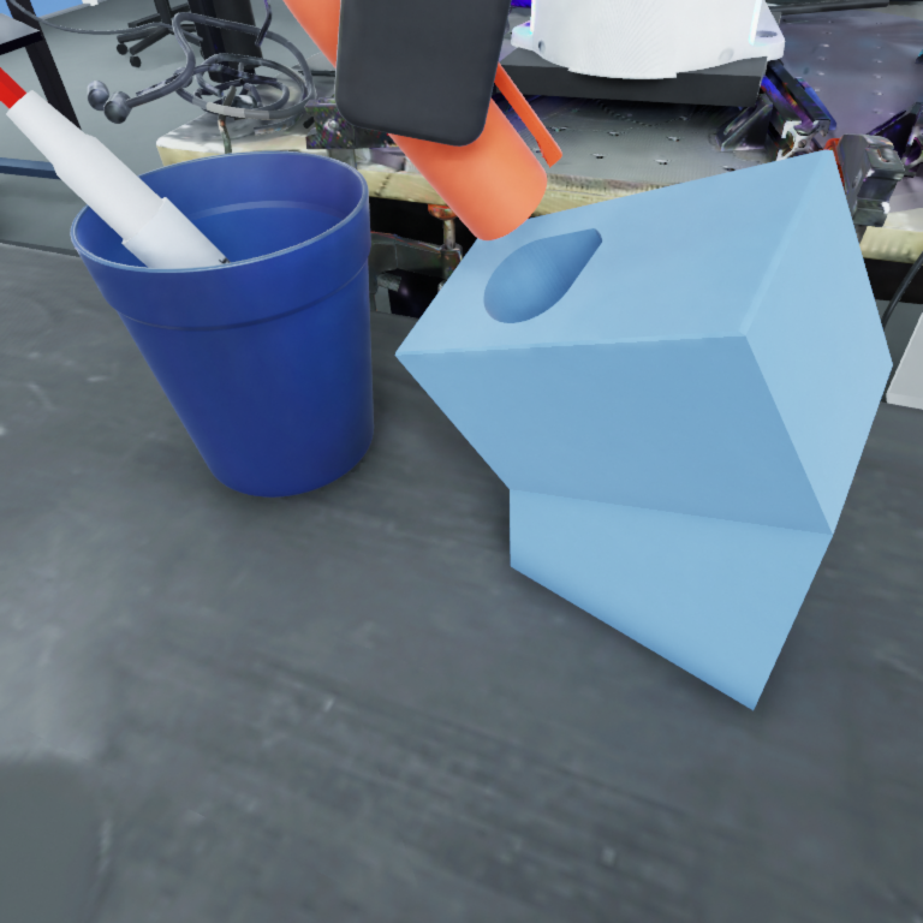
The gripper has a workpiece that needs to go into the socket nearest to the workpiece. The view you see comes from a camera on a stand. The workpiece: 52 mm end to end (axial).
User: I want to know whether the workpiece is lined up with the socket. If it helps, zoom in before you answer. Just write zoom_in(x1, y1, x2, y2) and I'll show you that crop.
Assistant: zoom_in(390, 90, 660, 360)
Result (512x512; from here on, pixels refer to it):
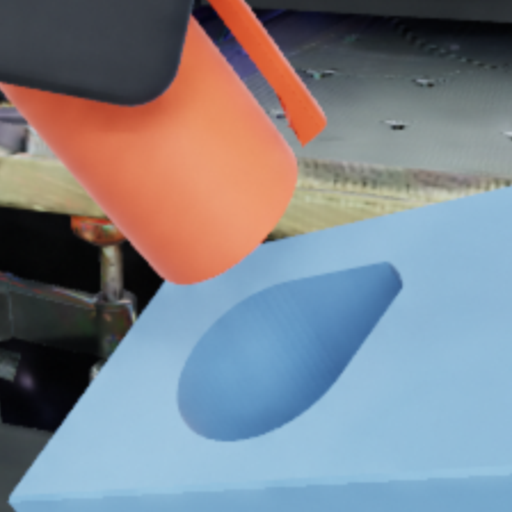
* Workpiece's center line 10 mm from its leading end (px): [165, 124]
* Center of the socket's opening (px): [273, 350]
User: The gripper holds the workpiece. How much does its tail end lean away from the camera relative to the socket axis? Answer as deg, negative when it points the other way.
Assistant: -1
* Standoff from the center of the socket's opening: 14 mm
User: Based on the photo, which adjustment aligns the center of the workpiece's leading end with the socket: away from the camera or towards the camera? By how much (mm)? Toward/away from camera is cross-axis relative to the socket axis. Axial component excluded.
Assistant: 2 mm towards
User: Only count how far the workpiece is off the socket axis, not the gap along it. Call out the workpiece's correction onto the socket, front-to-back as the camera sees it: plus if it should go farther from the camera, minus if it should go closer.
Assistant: -2 mm
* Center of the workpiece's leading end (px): [231, 206]
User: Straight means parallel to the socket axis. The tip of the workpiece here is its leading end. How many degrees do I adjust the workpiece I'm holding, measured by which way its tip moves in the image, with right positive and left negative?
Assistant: -7°
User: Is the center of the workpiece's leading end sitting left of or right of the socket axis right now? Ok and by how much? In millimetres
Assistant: 4 mm right
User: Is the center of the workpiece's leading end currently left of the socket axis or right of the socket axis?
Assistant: Right
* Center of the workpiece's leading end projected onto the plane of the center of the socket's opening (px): [301, 320]
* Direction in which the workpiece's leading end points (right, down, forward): [0.64, 0.54, 0.55]
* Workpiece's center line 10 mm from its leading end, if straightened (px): [175, 114]
